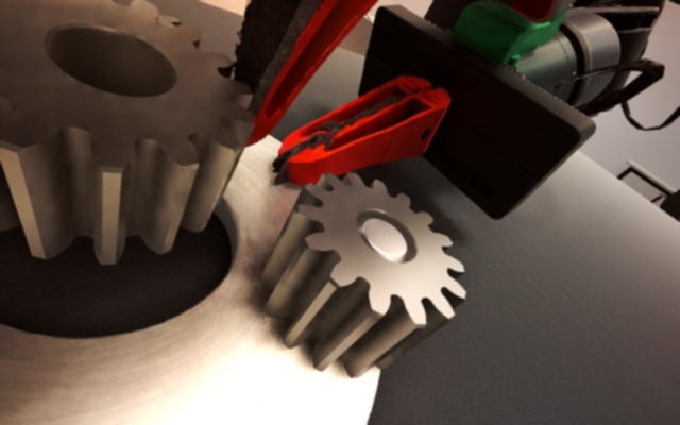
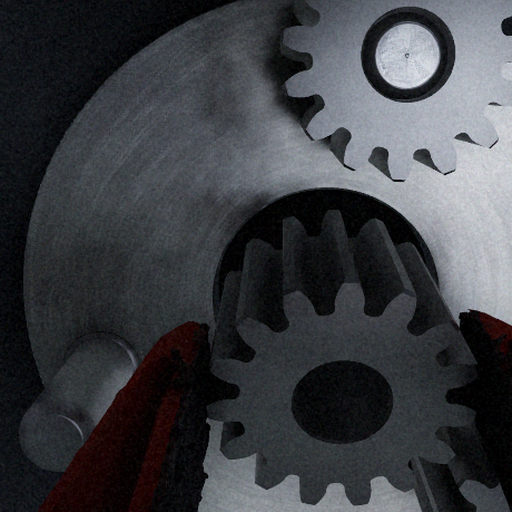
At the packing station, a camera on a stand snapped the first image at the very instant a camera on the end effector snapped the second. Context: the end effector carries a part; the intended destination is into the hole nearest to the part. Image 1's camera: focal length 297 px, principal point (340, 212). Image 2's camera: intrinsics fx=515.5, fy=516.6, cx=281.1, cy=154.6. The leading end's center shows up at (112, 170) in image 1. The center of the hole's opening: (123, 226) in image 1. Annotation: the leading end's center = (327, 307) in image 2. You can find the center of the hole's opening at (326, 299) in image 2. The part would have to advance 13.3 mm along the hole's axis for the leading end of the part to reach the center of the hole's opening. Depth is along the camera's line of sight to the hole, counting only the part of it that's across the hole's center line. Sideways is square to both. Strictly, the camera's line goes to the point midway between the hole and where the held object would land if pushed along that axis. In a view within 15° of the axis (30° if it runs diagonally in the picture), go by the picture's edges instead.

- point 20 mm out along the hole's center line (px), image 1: (123, 156)
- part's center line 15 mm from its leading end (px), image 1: (115, 114)
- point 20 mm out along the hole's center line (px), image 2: (334, 342)
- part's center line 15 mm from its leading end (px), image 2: (335, 357)
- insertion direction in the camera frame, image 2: [0.00, -0.12, 0.99]
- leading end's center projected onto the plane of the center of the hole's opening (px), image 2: (322, 282)
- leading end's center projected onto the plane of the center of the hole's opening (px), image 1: (114, 214)
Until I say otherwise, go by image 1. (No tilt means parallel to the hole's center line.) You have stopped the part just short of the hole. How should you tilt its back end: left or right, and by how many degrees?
Left, 2°
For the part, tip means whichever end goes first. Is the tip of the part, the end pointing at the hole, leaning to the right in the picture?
No
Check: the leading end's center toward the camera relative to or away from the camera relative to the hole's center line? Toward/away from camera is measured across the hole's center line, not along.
away
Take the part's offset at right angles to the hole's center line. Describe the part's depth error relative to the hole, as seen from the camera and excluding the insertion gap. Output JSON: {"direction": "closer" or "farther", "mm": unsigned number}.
{"direction": "farther", "mm": 3.7}
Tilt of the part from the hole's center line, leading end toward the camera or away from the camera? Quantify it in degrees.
away, 10°
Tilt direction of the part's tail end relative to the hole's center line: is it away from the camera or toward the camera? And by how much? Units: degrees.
toward, 10°
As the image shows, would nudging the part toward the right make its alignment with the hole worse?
No
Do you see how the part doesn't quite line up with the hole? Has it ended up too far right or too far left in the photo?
It's ended up too far left.
